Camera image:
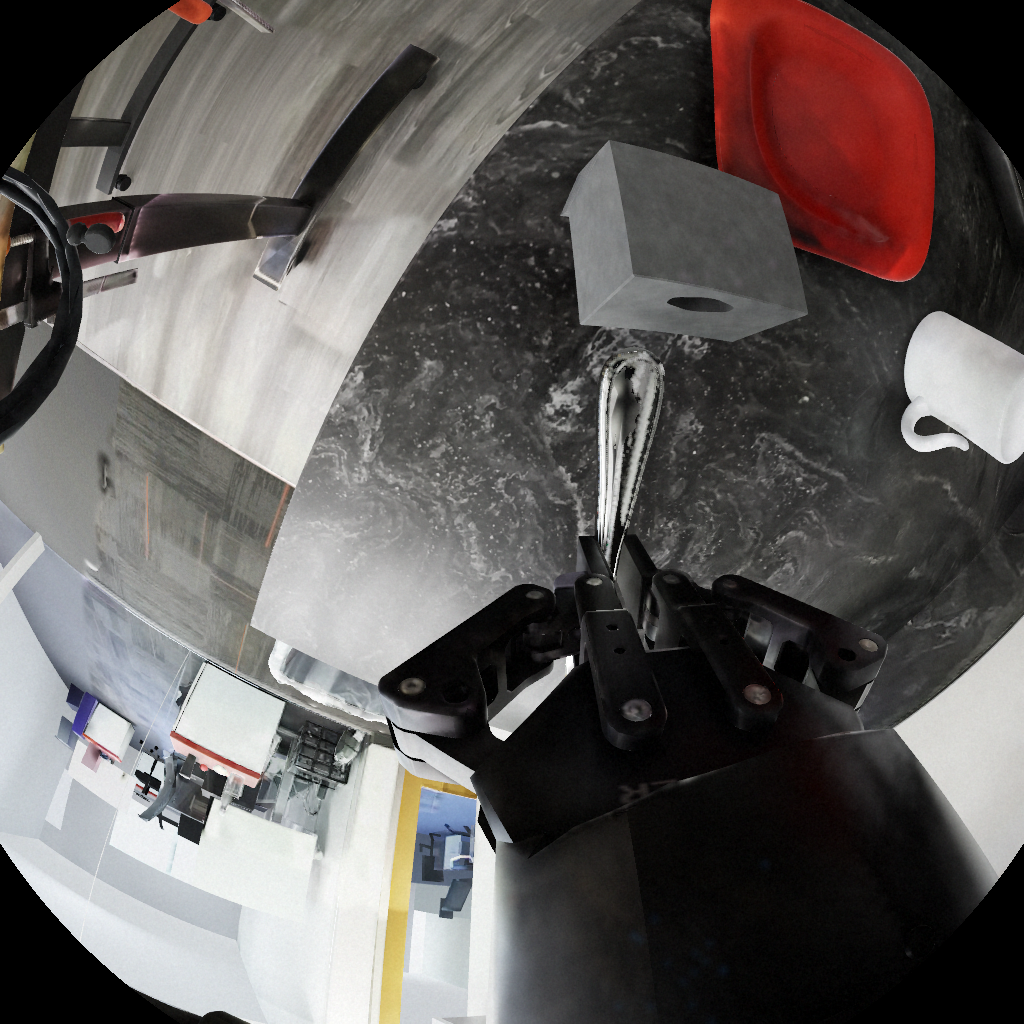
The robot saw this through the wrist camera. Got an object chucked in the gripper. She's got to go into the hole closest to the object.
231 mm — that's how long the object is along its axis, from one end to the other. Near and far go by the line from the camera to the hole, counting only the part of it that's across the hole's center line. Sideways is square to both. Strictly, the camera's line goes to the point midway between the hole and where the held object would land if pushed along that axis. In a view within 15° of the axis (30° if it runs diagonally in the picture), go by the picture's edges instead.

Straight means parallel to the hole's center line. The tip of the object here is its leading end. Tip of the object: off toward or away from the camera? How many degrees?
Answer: Toward, 30.2°

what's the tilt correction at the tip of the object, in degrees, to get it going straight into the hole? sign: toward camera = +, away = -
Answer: -30.2°

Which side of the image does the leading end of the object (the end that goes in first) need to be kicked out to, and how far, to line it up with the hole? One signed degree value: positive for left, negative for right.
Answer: 12.7°

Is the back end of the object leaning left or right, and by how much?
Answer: Left, 12.7°
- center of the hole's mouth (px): (701, 304)
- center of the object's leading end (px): (635, 347)
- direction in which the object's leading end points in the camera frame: [-0.03, -0.78, -0.63]
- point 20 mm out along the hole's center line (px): (709, 367)
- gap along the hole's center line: 14.2 mm
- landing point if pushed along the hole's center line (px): (631, 303)
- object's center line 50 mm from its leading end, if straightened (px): (644, 518)
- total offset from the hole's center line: 22.1 mm
